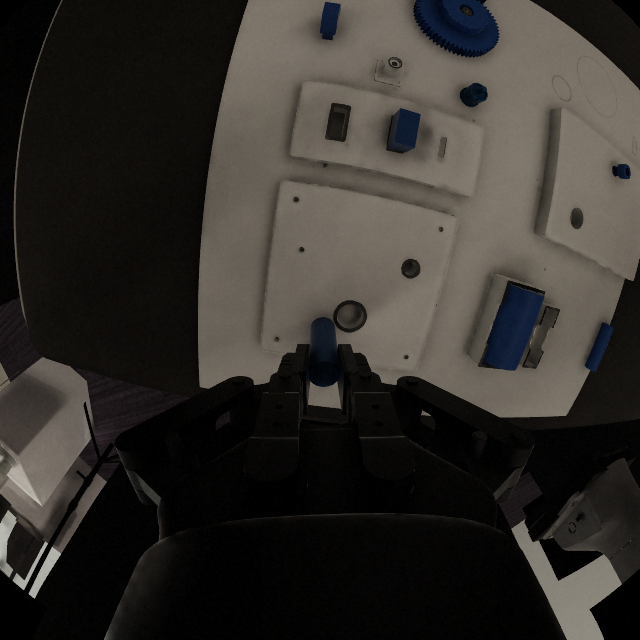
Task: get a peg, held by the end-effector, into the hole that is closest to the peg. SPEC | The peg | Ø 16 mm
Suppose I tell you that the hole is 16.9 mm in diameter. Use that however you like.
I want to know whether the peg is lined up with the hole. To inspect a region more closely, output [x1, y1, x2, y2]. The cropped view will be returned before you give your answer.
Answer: [240, 290, 390, 440]
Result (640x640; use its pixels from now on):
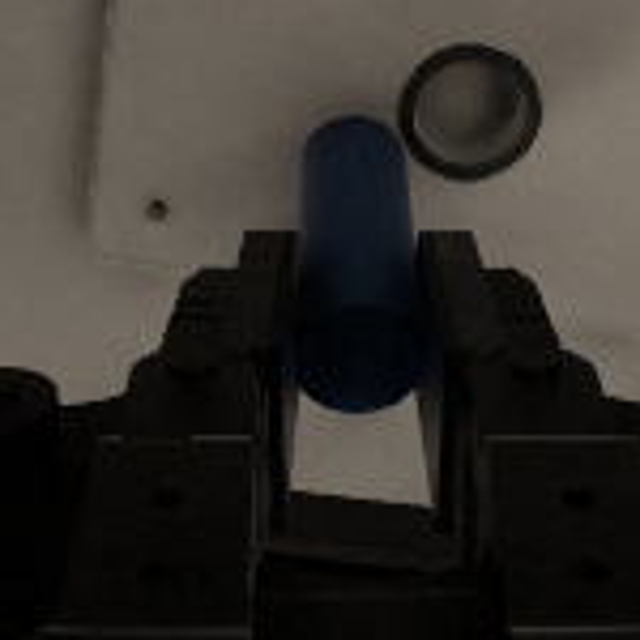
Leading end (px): [353, 161]
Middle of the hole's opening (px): [470, 114]
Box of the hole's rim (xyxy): [413, 60, 526, 166]
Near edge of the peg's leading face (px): [344, 114]
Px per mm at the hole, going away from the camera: 6.2
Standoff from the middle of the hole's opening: 1.3 mm
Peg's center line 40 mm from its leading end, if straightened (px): [359, 291]

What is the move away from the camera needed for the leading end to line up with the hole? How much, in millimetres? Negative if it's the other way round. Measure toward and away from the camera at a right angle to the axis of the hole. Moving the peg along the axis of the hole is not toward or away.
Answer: -4.0

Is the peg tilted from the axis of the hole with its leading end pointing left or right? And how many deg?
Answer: Right, 1.1°

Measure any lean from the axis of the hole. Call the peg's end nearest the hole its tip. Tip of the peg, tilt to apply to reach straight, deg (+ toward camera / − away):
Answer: -4.7°

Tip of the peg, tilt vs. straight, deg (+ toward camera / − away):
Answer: 4.7°

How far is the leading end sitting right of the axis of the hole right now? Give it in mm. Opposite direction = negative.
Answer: -18.5

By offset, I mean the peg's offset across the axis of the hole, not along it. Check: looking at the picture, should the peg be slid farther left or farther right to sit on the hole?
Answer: Farther right
